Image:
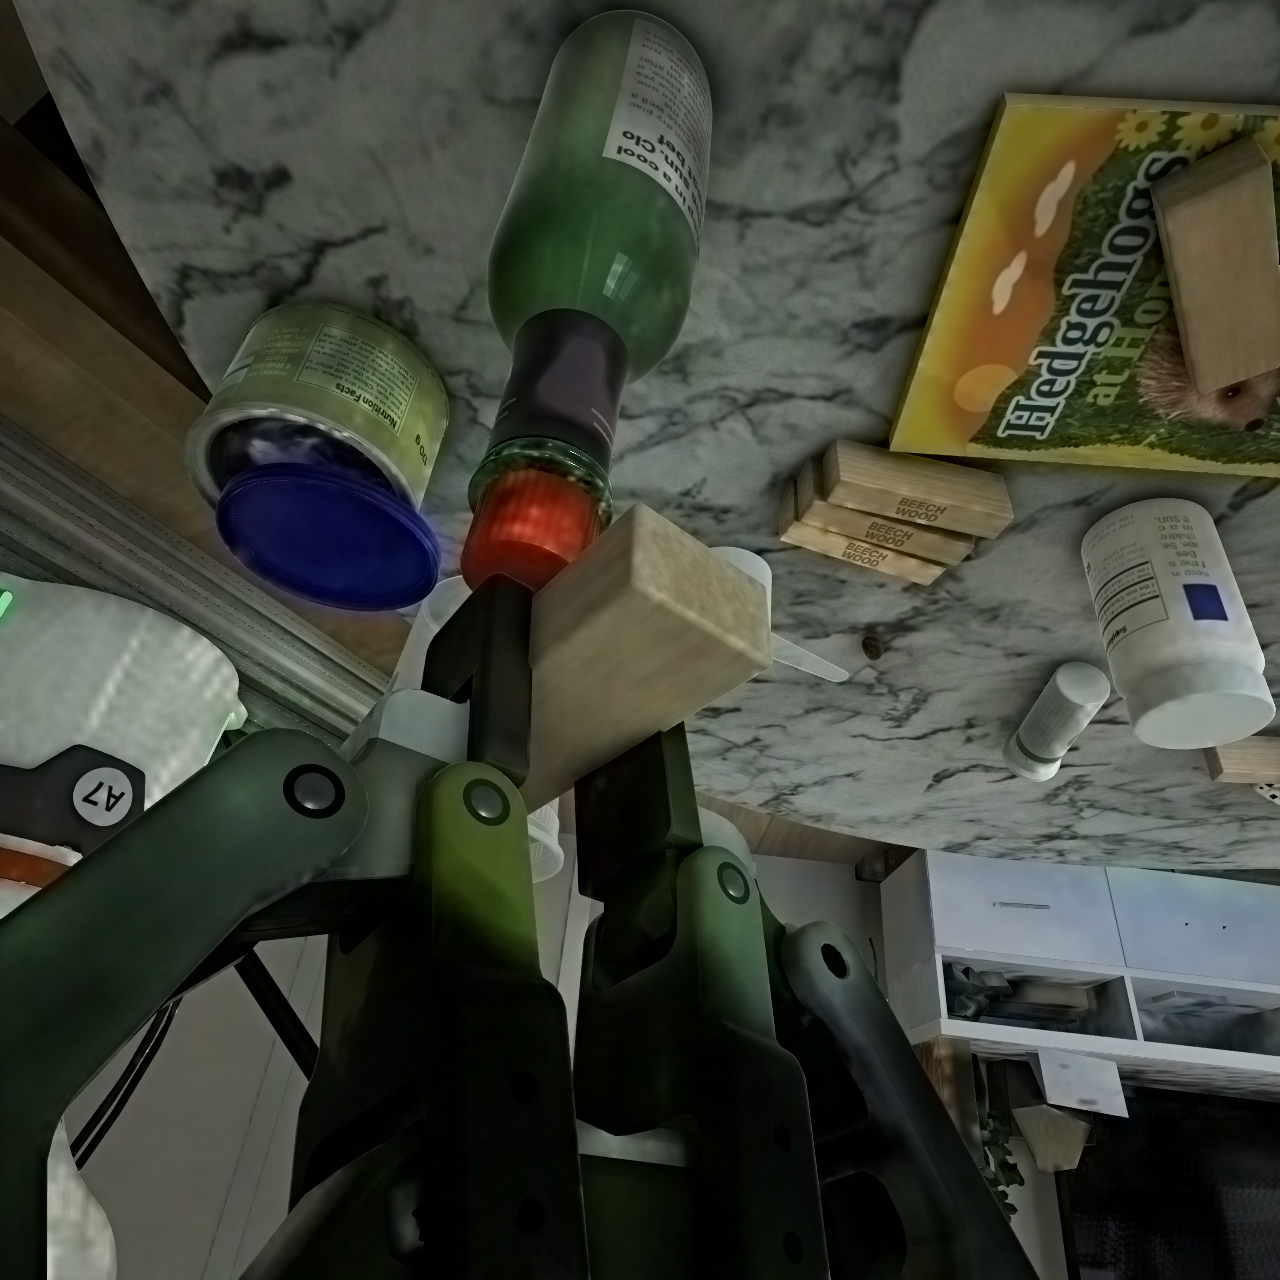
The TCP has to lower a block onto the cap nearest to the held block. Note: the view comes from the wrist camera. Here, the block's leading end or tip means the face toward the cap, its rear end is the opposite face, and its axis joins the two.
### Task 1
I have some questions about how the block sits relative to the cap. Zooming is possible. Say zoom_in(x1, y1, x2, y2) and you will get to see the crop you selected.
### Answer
zoom_in(280, 290, 930, 940)
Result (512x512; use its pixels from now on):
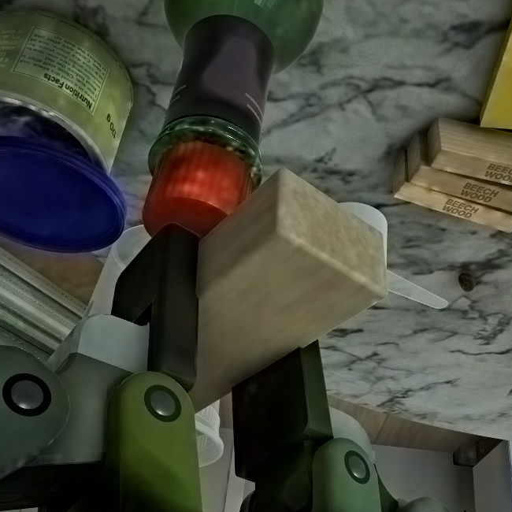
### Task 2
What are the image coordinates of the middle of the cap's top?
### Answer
[191, 230]
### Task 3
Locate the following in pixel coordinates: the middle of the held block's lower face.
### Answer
[215, 294]
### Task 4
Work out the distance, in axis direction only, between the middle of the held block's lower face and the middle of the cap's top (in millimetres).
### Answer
15.8 mm
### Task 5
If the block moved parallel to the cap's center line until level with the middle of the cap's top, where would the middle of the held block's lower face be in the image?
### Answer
[226, 234]
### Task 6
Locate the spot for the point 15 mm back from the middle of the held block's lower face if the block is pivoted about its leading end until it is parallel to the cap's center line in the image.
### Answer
[203, 358]
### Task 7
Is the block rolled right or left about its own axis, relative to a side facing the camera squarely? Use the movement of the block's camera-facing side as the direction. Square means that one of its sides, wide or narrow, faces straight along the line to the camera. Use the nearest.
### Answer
right
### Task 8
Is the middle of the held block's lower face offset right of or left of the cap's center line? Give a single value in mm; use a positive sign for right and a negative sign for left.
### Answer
7.7
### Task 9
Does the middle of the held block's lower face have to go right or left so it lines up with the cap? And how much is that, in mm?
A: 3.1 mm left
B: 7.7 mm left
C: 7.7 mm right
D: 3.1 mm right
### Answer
B
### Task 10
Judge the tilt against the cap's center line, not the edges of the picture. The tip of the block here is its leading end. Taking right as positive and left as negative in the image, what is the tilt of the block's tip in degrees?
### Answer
-2°
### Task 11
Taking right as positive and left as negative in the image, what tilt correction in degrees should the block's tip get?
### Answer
2°
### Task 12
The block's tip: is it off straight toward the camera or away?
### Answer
Away, by 6°.
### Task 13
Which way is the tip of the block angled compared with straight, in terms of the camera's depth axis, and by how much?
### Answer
Away from the camera, 6°
